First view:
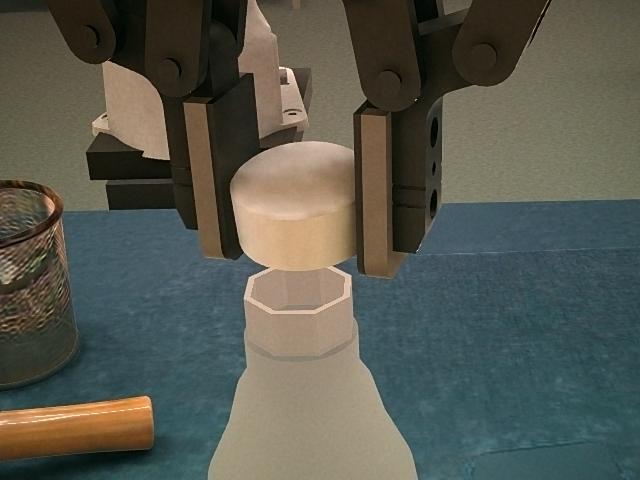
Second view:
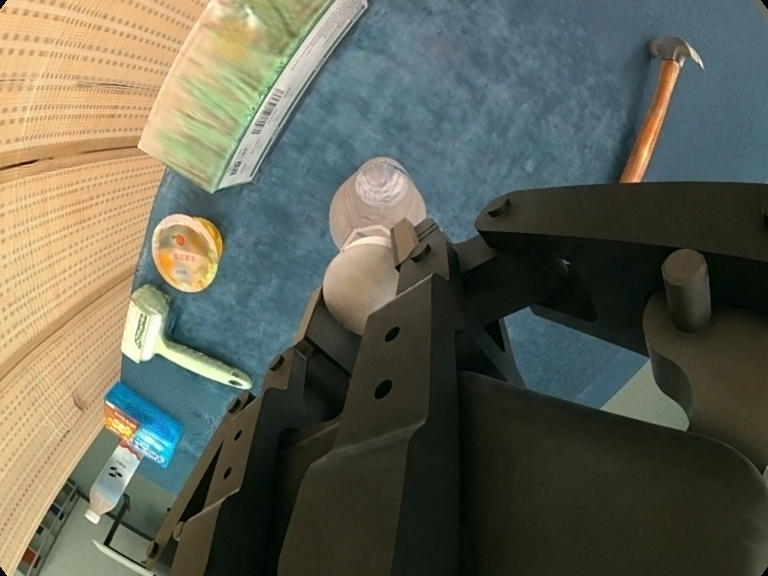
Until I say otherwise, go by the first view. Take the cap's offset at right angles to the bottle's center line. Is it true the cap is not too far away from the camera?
No

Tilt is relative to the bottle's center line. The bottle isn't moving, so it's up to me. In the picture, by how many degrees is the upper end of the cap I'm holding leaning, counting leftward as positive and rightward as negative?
3°

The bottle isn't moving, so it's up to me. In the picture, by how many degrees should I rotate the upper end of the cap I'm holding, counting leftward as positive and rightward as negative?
-3°

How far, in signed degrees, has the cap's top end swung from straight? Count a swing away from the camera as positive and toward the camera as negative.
-8°

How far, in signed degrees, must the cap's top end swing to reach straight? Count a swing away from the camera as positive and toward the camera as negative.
+8°

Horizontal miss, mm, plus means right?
3 mm

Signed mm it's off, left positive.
-3 mm

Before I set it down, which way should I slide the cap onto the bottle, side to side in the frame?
Left
